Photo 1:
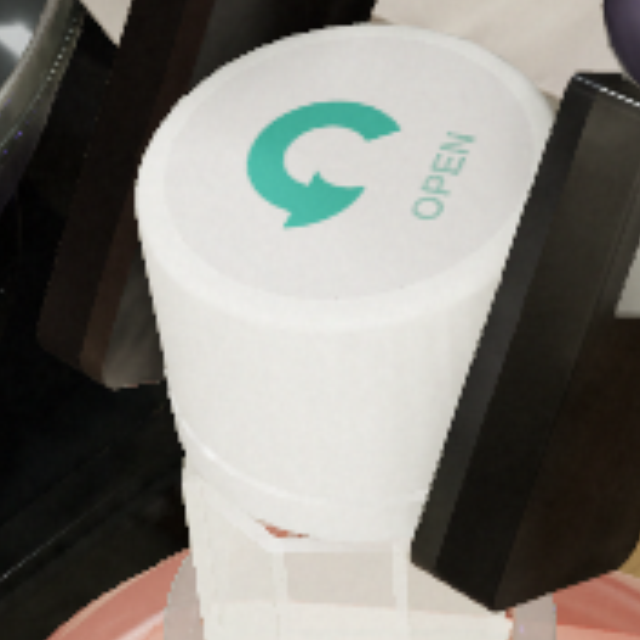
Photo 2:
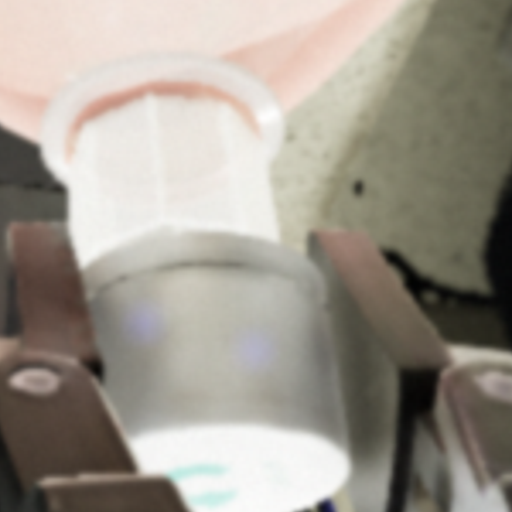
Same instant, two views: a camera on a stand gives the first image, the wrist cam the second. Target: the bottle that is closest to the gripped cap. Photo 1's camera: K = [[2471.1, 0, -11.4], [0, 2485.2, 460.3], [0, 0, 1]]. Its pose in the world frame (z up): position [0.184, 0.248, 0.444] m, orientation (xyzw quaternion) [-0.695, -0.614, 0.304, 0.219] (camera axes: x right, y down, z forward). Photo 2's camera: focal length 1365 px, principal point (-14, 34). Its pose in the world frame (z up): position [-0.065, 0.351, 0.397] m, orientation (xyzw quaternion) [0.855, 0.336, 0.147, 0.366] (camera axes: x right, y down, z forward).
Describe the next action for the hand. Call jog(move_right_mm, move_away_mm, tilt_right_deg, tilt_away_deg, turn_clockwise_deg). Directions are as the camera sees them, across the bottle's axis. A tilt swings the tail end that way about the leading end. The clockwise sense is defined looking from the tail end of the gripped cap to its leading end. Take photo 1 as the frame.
jog(-2.6, -1.3, 2, 3, 0)
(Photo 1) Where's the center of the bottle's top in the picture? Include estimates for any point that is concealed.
(343, 432)
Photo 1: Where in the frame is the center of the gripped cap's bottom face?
(373, 379)
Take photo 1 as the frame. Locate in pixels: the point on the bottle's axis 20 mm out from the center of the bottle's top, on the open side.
(329, 241)
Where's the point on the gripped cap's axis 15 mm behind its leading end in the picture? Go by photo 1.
(357, 242)
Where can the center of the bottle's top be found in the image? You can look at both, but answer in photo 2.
(177, 278)
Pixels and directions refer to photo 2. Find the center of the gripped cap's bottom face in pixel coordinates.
(192, 296)
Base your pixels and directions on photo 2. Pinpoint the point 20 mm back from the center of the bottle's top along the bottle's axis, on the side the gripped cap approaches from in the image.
(195, 427)
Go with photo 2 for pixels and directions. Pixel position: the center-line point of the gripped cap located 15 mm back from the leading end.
(206, 413)
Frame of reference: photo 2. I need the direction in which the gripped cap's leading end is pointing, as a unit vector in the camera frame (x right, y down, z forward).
[-0.01, -0.77, 0.64]
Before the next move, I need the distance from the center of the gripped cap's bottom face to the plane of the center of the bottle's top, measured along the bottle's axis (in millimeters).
4
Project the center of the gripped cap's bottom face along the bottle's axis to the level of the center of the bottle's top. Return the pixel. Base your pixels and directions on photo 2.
(188, 266)
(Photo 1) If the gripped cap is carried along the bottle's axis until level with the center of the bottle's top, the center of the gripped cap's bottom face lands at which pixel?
(376, 417)
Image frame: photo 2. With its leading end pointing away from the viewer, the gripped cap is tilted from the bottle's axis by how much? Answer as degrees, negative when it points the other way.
-4
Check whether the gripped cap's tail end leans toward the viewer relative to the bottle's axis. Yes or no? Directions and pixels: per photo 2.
no
